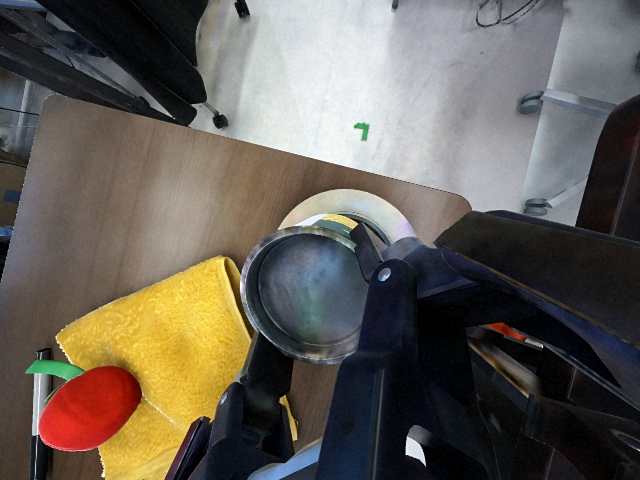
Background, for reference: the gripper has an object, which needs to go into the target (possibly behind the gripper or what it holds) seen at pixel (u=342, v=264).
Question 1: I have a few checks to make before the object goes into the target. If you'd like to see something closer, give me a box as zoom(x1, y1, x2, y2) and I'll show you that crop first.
zoom(230, 160, 480, 410)
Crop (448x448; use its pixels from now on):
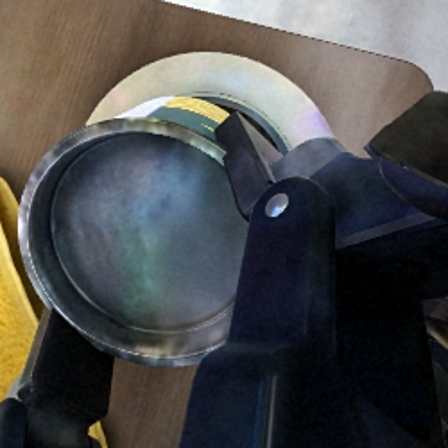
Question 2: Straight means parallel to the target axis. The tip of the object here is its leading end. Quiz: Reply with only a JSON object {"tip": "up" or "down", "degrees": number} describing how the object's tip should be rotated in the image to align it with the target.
{"tip": "down", "degrees": 14}
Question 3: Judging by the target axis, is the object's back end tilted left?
Yes
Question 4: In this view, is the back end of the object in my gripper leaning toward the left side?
Yes
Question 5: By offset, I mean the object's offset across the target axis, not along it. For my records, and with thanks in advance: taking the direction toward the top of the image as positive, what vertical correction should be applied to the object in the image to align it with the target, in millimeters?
-5.1 mm
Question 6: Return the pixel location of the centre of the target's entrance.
[201, 188]
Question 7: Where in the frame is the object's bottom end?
[178, 177]
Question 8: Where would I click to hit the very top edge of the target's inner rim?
[201, 95]
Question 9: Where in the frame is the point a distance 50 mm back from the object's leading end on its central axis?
[146, 241]
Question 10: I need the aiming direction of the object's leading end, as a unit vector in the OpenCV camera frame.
[0.20, -0.24, 0.95]
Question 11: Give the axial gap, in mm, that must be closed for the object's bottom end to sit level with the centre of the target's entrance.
Hard to tell from nearly end-on: roughly 6 to 23 mm. A look from the side would settle it.
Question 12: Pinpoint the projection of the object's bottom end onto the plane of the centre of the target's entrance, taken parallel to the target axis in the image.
[180, 175]
